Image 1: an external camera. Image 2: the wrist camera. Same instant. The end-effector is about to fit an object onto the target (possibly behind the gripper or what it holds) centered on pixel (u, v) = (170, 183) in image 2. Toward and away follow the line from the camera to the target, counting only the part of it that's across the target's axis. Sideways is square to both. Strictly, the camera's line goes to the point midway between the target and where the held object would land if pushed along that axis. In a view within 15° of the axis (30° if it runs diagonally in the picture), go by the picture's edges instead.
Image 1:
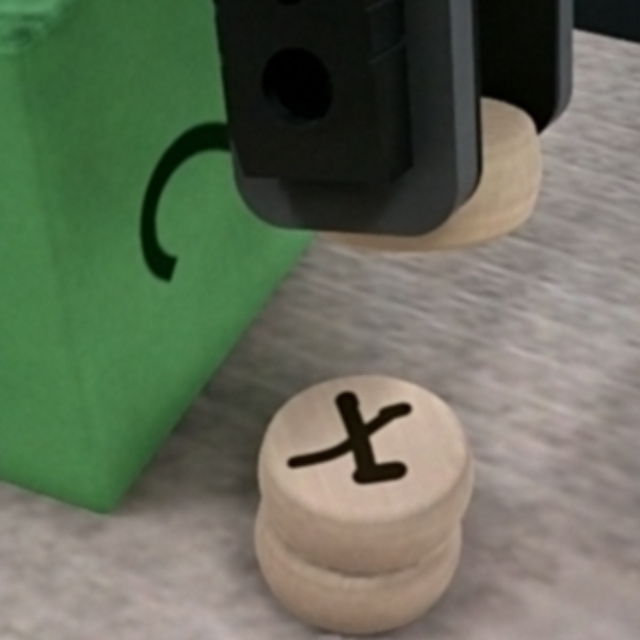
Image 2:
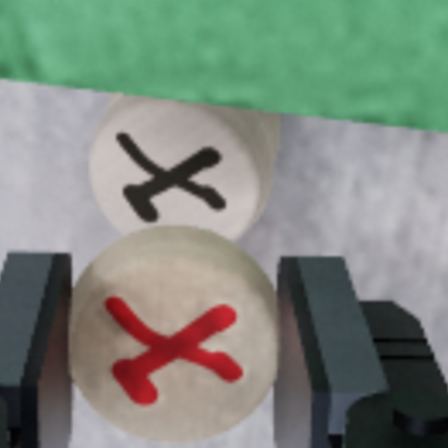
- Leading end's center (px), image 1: [417, 216]
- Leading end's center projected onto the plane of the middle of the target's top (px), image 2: [227, 208]
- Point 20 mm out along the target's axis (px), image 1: [364, 303]
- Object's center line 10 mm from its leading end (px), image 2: [173, 354]
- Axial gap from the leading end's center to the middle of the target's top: 26.5 mm
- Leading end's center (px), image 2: [173, 315]
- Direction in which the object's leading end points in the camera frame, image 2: [0.06, -0.37, 0.93]
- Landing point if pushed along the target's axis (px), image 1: [411, 403]
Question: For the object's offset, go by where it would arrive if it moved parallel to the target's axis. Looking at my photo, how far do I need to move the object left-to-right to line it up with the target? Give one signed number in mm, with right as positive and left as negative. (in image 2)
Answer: -8.1 mm
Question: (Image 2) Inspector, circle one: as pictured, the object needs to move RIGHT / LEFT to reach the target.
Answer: Left
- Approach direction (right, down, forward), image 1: [0.06, 0.72, 0.69]
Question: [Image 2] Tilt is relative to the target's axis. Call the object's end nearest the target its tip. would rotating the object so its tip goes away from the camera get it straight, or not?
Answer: no
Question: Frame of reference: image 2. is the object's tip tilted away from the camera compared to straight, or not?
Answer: yes
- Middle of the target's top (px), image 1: [365, 439]
